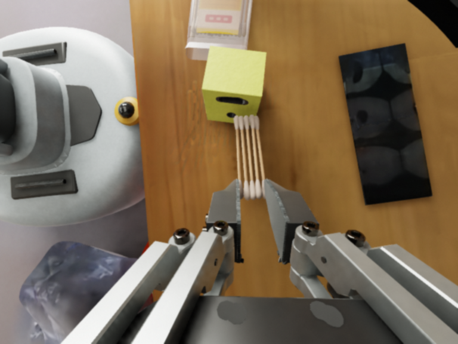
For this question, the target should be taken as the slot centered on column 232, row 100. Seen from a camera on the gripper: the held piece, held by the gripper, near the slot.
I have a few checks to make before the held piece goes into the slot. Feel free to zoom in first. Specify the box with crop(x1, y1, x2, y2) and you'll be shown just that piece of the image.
crop(180, 70, 310, 200)
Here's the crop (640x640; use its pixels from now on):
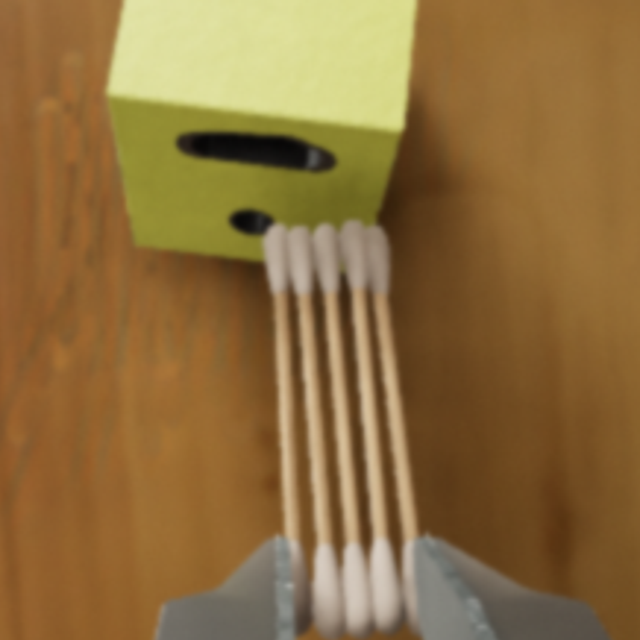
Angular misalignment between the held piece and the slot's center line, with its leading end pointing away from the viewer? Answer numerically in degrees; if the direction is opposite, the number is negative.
9
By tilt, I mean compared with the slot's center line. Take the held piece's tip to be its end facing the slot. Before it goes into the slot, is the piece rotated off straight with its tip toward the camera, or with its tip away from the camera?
It's rotated with its tip away from the camera.
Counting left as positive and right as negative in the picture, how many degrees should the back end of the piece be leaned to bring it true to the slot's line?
9°
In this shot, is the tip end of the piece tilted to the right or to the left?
It's tilted to the left.
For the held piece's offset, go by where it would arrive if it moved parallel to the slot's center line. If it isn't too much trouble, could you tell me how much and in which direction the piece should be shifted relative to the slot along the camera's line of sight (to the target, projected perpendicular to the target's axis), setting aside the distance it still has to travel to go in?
8.3 mm toward the camera
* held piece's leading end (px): [324, 224]
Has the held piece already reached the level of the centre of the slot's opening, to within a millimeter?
no
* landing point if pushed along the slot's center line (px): [328, 188]
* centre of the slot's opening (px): [256, 148]
